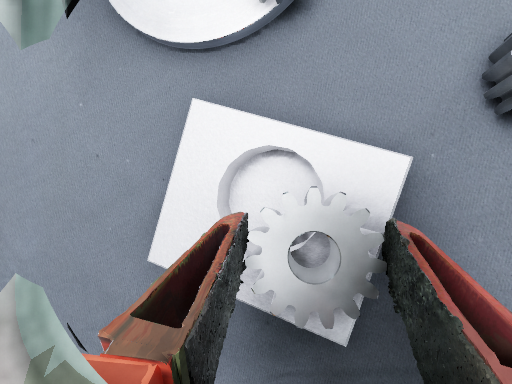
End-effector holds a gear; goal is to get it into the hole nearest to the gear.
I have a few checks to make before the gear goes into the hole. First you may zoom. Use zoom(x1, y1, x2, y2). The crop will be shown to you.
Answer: zoom(202, 74, 512, 384)
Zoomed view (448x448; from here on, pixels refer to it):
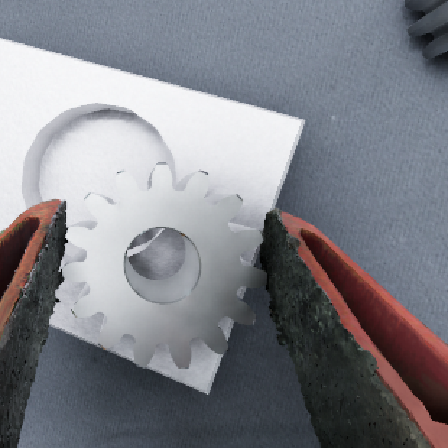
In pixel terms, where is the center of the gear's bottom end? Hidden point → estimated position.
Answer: [156, 250]
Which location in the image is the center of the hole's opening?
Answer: [95, 183]
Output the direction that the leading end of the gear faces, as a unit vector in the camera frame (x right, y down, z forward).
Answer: [0.12, 0.06, 0.99]
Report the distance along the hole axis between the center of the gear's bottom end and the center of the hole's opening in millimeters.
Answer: Can't tell exactly when looking along the axis: about 0 to 10 mm. A side view would settle it.
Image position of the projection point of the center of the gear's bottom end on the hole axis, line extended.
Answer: [90, 184]
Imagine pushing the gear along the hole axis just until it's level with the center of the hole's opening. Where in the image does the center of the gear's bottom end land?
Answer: [158, 246]
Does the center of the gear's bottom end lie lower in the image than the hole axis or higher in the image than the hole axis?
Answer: lower
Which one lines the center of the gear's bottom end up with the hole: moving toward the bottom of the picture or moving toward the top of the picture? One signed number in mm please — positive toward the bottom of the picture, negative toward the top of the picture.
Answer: -17.1
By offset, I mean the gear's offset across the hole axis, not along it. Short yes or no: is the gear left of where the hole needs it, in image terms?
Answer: No
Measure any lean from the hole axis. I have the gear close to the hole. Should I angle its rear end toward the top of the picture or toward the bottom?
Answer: Bottom
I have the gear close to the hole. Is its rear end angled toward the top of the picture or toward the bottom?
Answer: Top
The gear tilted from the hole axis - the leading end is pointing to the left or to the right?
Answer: left
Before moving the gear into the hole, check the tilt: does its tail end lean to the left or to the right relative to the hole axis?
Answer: right
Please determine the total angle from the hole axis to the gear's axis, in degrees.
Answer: 9.4
